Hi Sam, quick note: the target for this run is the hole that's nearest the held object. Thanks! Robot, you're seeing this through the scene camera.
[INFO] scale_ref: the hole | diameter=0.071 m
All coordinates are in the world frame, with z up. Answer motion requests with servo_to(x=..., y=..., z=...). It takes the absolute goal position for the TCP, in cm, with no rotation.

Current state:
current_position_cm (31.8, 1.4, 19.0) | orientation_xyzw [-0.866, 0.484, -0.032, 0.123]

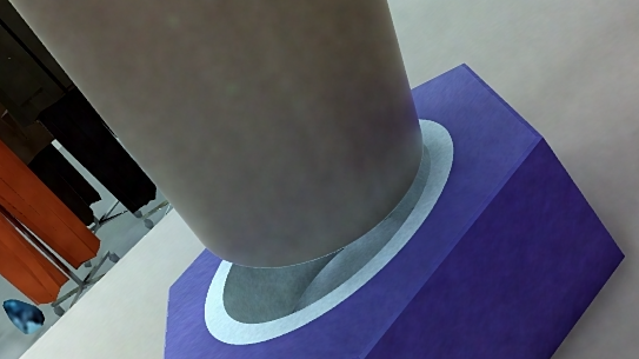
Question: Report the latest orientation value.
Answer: [-0.866, 0.484, -0.032, 0.123]
